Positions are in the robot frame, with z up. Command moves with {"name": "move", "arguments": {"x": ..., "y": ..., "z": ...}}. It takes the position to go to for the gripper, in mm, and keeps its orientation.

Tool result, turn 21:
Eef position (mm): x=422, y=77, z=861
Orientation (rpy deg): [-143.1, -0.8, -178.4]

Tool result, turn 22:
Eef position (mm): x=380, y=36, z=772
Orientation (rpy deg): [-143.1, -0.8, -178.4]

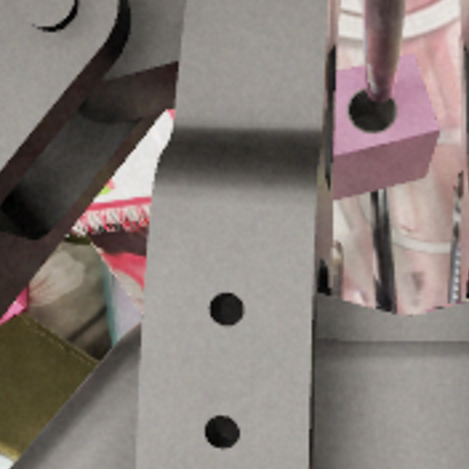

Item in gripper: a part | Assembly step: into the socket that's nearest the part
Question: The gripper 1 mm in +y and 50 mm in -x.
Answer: {"name": "move", "arguments": {"x": 330, "y": 37, "z": 772}}

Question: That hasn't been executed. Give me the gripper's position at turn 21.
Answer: x=422, y=77, z=861
